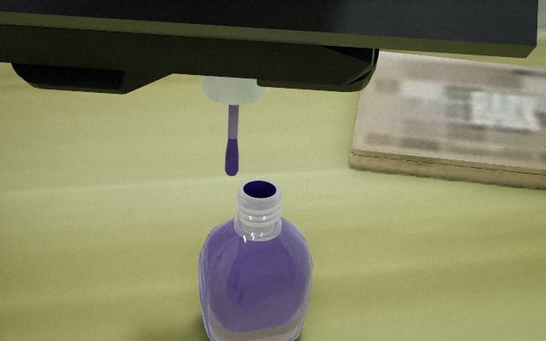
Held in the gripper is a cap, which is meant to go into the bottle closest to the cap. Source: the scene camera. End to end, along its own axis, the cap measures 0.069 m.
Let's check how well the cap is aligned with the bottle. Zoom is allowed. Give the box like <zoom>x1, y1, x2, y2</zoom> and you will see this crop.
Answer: <zoom>150, 80, 320, 250</zoom>
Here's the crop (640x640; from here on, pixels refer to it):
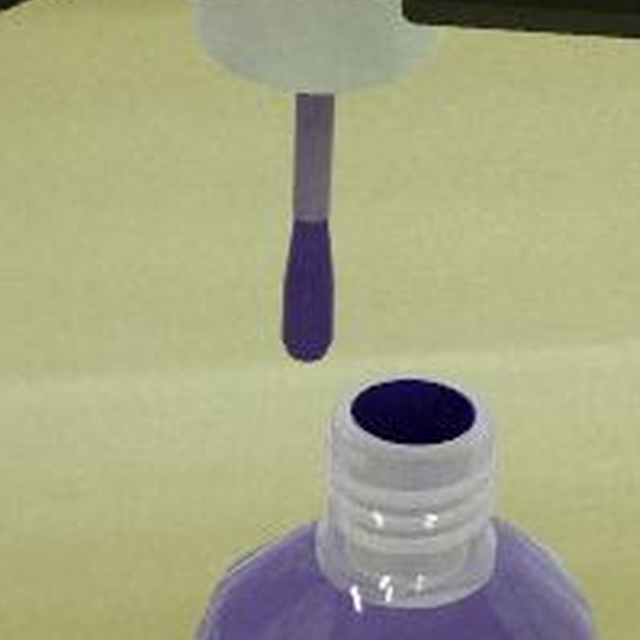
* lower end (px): (306, 351)
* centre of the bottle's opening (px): (413, 410)
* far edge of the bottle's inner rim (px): (414, 377)
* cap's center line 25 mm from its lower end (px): (316, 62)
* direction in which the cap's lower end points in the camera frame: [-0.06, 0.81, 0.59]
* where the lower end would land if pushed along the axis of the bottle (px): (305, 381)
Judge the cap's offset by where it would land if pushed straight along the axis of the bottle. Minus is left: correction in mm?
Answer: 8.1 mm
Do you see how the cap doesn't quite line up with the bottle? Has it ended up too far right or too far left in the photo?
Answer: It's ended up too far left.
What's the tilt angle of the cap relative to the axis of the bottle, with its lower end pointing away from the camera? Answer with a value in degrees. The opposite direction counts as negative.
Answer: 5
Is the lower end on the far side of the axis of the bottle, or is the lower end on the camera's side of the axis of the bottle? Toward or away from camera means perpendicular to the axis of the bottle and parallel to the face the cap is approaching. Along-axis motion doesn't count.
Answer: far side
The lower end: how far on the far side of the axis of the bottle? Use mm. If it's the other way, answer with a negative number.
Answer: 3.4
